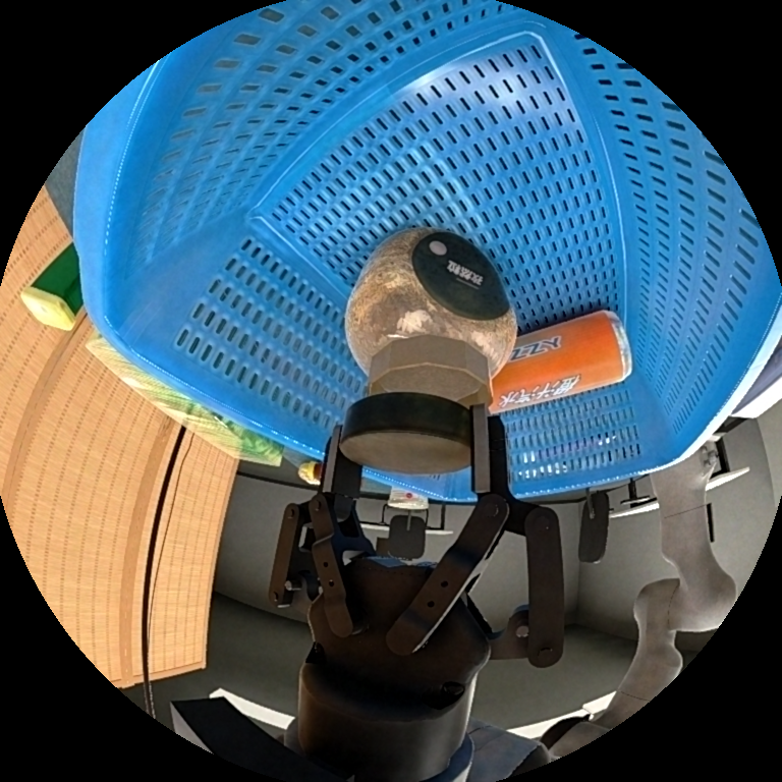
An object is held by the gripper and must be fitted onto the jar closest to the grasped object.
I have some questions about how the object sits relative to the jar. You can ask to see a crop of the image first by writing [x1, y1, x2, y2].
[280, 250, 580, 550]
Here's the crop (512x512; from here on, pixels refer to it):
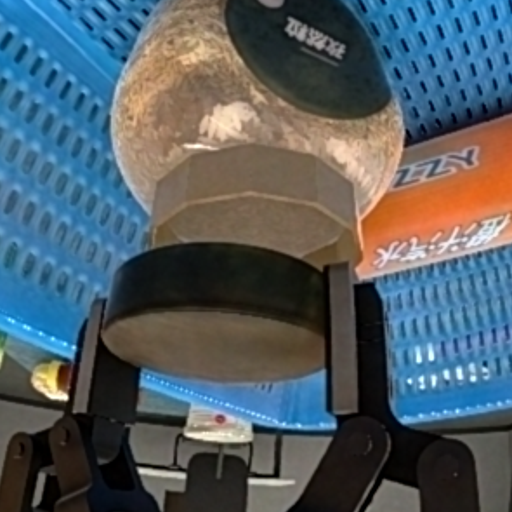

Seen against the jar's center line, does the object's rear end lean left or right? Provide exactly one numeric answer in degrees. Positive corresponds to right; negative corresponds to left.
0

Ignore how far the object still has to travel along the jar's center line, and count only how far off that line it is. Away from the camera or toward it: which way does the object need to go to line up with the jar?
toward

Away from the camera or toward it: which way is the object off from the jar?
away

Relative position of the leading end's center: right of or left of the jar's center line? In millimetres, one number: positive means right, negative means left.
-7.5

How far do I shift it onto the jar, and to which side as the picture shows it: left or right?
7.5 mm to the right

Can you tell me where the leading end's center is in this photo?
(223, 298)

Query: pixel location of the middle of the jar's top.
(253, 258)

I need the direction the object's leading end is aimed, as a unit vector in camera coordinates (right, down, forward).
[0.10, -0.85, 0.51]

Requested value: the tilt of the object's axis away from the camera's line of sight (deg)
66 degrees

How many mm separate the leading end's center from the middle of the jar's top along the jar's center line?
5.9 mm

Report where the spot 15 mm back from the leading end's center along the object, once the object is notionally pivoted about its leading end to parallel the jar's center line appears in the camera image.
(219, 347)

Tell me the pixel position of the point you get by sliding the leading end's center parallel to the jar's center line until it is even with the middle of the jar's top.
(225, 280)

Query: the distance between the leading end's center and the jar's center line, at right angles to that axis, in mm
16.5 mm
